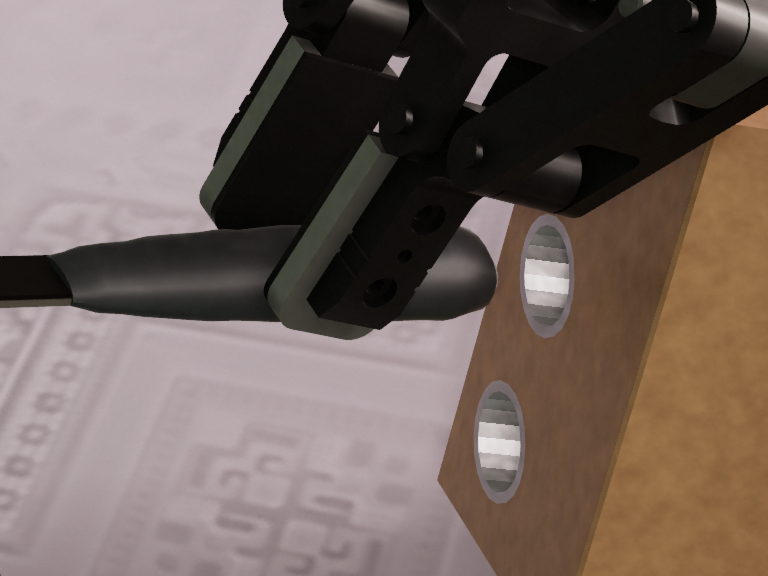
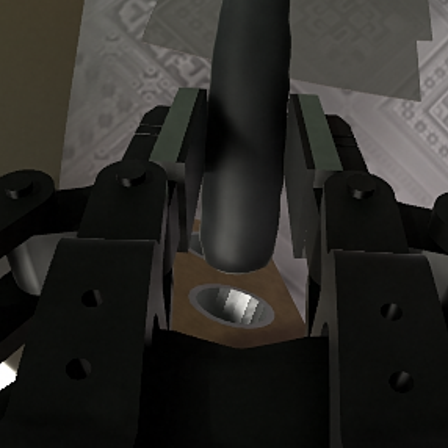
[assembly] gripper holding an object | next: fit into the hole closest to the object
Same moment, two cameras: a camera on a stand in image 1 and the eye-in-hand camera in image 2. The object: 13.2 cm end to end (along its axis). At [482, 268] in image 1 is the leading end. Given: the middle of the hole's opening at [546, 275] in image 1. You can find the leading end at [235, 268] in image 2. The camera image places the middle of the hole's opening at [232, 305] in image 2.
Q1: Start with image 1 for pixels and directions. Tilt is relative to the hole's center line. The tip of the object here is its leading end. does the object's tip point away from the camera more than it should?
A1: yes
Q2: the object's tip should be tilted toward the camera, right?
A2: yes
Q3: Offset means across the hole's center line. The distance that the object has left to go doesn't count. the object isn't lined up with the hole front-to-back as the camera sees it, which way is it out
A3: forward, toward the camera
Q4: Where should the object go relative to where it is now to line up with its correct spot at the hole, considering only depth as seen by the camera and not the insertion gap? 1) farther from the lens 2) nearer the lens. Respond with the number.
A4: 1
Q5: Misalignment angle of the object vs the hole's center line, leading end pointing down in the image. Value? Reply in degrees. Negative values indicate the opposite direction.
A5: -7
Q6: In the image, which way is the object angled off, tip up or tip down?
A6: Tip up
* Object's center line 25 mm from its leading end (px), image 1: [365, 270]
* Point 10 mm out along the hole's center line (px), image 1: [497, 269]
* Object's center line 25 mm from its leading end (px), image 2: [242, 189]
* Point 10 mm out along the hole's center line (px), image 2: [241, 279]
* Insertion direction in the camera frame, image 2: [-0.31, 0.93, 0.18]
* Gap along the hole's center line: 14.5 mm
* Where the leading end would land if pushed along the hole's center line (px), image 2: [221, 306]
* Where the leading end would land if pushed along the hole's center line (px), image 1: [554, 277]
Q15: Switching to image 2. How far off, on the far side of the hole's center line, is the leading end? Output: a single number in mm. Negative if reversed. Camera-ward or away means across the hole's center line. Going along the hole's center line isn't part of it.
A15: -2.6
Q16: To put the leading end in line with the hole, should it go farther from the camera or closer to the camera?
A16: Farther
